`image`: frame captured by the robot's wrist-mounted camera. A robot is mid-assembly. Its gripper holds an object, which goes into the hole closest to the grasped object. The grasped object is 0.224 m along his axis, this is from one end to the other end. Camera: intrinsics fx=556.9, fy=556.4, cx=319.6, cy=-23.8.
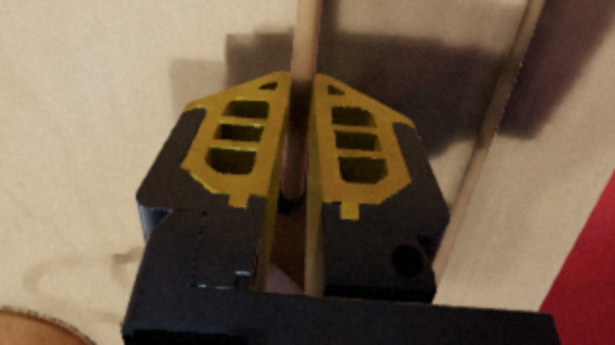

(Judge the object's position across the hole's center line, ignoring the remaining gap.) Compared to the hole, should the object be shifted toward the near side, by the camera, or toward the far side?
Toward the near side, 3.1 mm.

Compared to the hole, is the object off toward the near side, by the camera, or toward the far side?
Toward the far side, 3.1 mm.

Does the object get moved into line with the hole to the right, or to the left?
left
